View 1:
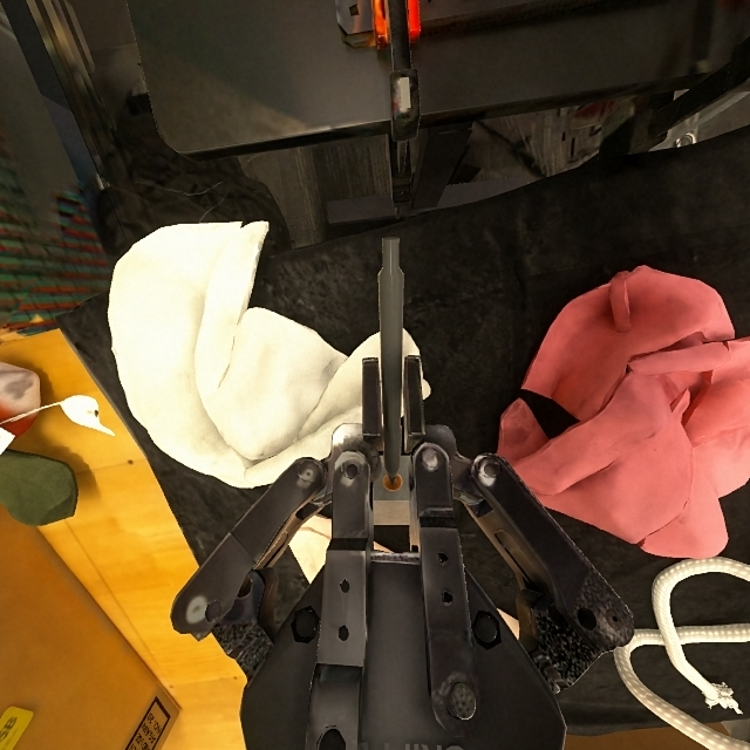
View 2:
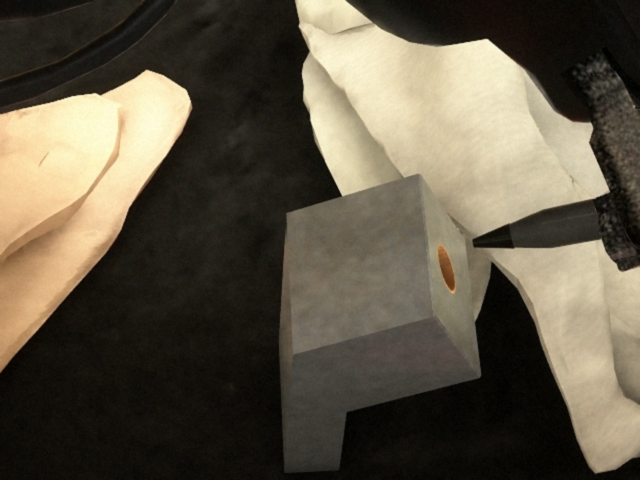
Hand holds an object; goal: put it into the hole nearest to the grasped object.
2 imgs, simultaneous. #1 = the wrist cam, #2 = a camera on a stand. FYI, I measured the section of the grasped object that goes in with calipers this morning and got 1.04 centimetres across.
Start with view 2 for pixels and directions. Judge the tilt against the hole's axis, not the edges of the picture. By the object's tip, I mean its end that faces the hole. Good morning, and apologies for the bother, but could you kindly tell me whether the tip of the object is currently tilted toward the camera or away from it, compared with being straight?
Toward
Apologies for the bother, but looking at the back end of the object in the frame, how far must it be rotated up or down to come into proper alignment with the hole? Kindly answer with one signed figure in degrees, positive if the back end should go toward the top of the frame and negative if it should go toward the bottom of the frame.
+5°
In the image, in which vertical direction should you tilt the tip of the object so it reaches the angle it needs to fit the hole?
Down
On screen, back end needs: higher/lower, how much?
Higher, 5°
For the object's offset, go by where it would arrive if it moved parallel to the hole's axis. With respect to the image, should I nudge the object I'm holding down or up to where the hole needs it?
down
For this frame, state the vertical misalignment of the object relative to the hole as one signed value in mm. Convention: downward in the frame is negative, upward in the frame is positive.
+4.3 mm
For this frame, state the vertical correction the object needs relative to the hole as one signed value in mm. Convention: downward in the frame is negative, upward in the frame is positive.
-4.3 mm
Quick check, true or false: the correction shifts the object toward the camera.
False
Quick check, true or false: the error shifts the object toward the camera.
True
